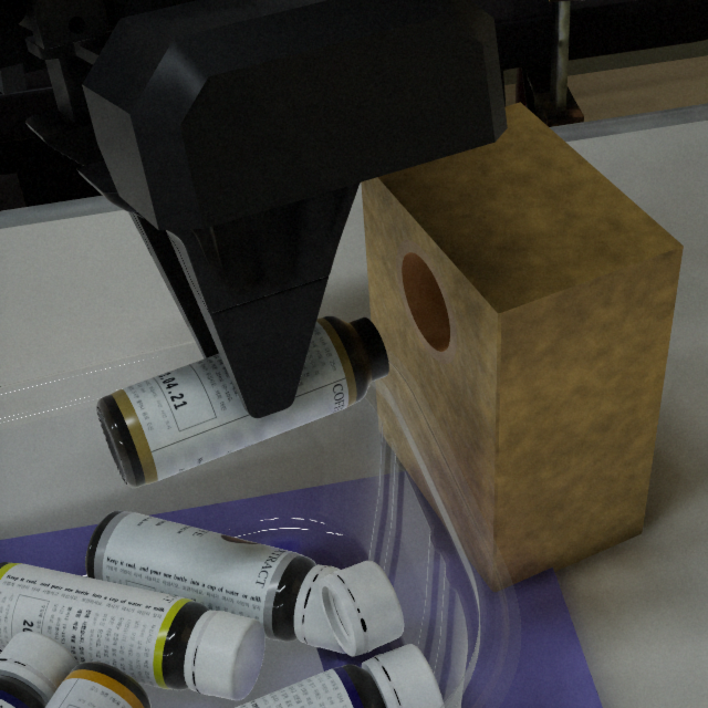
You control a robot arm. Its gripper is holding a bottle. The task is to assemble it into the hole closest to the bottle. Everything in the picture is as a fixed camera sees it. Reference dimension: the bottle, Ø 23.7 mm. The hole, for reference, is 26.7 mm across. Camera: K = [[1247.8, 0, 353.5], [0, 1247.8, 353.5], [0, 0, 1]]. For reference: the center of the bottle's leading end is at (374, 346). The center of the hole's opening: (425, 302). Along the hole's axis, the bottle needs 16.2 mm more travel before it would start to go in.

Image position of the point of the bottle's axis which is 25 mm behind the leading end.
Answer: (284, 380)
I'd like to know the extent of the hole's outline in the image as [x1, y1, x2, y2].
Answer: [401, 252, 450, 351]
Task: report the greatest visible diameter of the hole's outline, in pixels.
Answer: 105
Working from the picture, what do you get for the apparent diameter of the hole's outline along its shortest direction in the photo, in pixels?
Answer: 35
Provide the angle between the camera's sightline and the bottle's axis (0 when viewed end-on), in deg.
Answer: 73
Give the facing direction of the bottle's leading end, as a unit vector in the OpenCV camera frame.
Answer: [0.90, -0.34, 0.28]
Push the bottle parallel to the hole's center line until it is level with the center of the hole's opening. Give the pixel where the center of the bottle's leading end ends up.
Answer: (431, 326)
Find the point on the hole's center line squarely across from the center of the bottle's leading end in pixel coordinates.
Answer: (368, 322)
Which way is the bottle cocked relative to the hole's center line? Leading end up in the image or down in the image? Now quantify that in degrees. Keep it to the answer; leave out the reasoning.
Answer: 0°
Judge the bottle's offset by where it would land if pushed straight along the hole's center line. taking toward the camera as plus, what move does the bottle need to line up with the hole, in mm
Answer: +1.7 mm
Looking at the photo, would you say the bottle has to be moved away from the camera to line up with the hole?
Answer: No
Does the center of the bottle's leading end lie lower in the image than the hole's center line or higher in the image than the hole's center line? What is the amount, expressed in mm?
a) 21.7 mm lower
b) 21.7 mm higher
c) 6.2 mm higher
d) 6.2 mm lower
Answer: d
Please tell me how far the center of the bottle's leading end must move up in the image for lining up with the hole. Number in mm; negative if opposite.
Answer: 6.2
